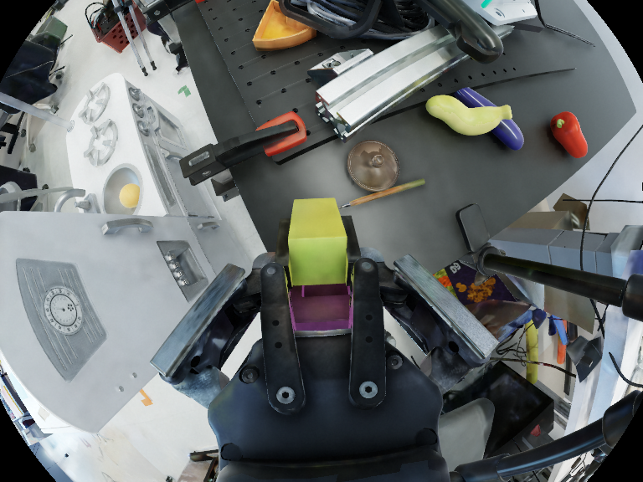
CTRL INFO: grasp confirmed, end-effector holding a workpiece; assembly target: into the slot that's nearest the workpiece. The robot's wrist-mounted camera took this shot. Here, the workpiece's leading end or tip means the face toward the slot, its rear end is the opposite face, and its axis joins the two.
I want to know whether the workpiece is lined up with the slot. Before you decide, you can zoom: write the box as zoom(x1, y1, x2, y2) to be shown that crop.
zoom(230, 180, 360, 310)
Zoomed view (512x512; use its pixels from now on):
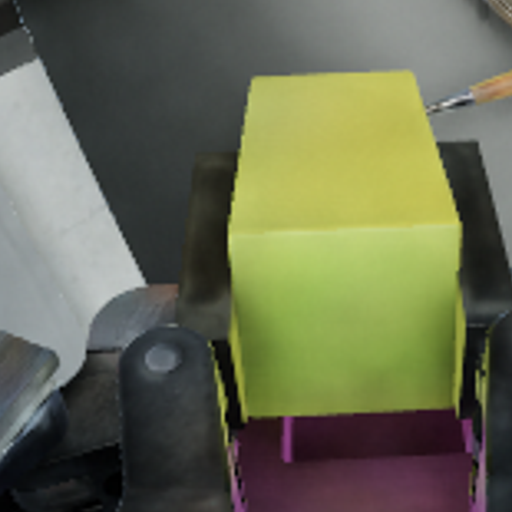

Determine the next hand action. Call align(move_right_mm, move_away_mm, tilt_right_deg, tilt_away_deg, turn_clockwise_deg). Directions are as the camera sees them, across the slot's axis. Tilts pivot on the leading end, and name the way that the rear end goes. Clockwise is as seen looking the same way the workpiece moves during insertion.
align(4.9, 0.5, 0, -6, 0)

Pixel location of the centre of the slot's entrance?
(373, 324)

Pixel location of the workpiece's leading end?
(343, 301)

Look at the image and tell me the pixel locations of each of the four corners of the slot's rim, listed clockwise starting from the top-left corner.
(287, 228), (441, 221), (487, 451), (282, 462)

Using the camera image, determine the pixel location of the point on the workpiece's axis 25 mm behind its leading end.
(338, 163)

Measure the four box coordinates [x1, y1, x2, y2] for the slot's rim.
[282, 221, 487, 462]

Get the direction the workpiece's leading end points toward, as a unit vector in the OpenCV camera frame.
[0.02, 0.88, 0.48]

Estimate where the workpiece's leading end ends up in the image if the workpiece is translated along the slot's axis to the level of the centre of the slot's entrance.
(344, 327)

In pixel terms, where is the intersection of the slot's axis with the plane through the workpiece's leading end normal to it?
(373, 299)

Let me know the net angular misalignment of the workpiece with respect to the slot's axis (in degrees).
6°

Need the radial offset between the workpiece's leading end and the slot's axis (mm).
5 mm
